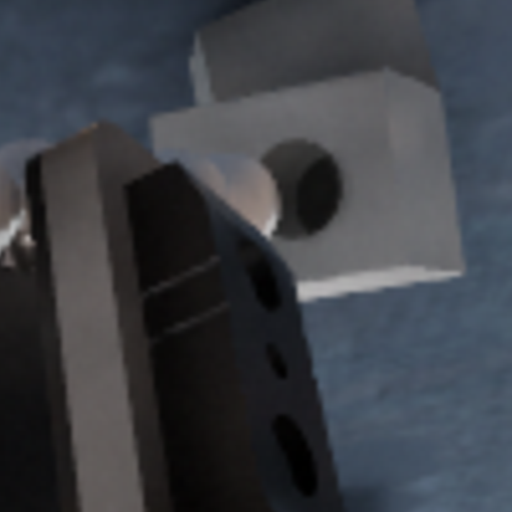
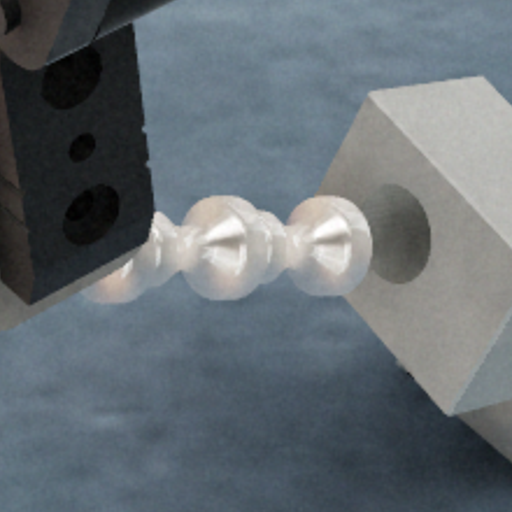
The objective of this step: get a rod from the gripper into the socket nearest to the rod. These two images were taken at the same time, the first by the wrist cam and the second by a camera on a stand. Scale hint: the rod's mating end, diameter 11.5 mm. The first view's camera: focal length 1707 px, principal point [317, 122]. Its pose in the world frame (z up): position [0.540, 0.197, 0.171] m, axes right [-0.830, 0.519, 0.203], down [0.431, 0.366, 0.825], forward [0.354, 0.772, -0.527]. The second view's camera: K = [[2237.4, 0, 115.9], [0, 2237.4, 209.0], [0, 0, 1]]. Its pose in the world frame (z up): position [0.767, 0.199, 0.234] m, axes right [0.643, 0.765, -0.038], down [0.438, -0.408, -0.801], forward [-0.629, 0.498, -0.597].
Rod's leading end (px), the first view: [234, 204]
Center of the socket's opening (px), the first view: [295, 189]
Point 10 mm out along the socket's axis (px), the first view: [260, 181]
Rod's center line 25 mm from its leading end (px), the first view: [147, 205]
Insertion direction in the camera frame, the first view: [0.39, 0.13, 0.91]
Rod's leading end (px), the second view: [340, 246]
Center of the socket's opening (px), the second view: [394, 234]
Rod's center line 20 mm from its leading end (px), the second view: [211, 248]
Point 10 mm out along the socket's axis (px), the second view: [335, 245]
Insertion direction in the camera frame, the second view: [0.78, -0.13, 0.62]
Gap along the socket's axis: 12.6 mm
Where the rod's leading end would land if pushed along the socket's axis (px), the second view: [415, 231]
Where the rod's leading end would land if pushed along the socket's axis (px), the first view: [279, 213]
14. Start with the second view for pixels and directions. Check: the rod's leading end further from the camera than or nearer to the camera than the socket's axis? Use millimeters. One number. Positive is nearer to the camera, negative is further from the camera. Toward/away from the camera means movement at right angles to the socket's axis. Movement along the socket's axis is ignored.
3.6
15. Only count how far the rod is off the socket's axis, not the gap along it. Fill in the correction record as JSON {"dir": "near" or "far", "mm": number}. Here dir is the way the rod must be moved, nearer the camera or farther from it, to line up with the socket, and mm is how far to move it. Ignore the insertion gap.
{"dir": "far", "mm": 3.6}
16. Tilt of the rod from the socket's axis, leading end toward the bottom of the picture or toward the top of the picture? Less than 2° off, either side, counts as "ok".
Down
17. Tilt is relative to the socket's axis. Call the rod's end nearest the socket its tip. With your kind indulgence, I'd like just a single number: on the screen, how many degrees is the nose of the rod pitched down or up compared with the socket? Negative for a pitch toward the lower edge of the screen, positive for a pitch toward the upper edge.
-7°
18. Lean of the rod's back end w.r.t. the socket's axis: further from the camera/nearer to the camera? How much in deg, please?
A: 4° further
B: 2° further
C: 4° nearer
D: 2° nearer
D
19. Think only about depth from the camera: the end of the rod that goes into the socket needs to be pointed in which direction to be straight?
Toward the camera
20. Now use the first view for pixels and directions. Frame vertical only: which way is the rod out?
Toward the bottom
